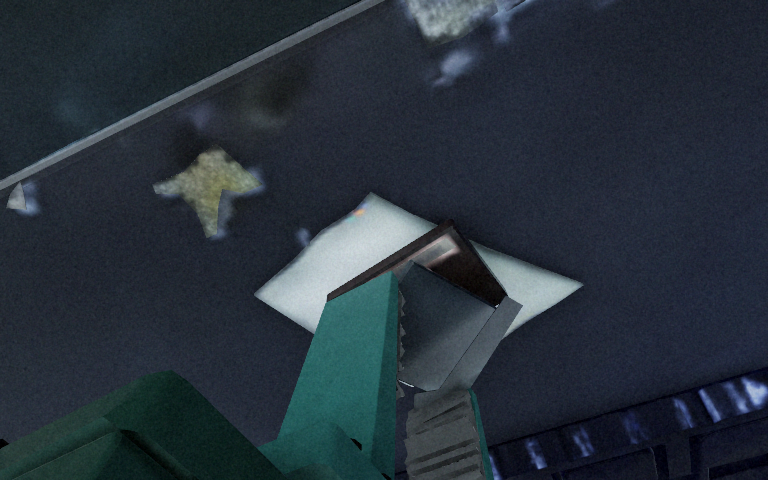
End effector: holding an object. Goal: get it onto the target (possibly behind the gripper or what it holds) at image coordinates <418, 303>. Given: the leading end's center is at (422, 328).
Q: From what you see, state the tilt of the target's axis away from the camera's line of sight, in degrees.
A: 42°

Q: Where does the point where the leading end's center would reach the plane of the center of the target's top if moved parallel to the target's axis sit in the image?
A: (417, 301)

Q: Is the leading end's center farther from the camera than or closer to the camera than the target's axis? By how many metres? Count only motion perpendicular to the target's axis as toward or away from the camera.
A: closer, 0.0006 m

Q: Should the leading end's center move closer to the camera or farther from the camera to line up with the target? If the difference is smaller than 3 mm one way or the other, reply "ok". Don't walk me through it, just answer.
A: ok

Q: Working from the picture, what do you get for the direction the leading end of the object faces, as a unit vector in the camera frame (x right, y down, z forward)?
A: [-0.20, -0.32, 0.93]

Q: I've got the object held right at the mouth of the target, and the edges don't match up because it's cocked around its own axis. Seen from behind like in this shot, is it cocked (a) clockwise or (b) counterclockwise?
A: b

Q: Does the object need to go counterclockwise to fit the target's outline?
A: No

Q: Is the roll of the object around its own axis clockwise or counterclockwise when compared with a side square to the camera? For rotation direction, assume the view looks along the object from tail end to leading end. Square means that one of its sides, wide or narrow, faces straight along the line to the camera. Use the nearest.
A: counterclockwise

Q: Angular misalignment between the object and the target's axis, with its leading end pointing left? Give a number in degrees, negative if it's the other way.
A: 11

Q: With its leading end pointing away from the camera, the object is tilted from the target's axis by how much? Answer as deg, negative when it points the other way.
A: 13

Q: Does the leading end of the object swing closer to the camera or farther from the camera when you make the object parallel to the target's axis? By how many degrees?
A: closer, 13°
